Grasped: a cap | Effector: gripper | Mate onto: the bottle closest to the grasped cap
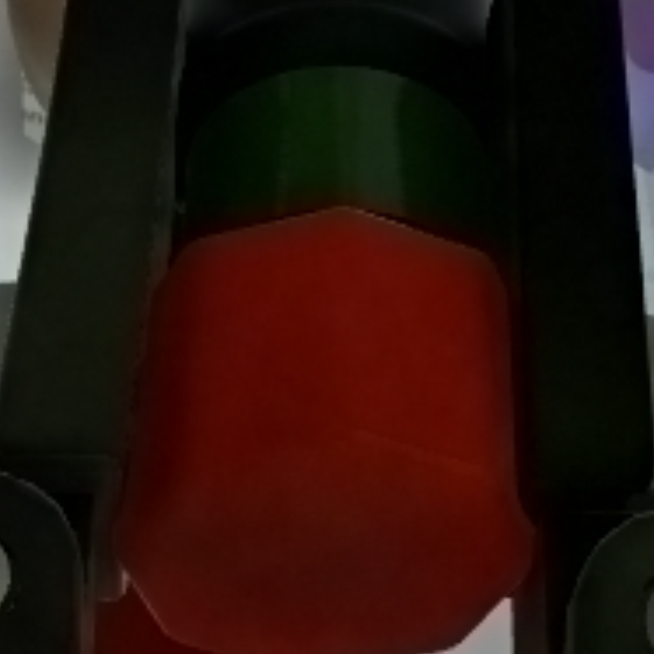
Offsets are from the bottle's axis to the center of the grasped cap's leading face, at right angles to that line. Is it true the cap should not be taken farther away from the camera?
No

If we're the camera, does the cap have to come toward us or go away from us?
away from us
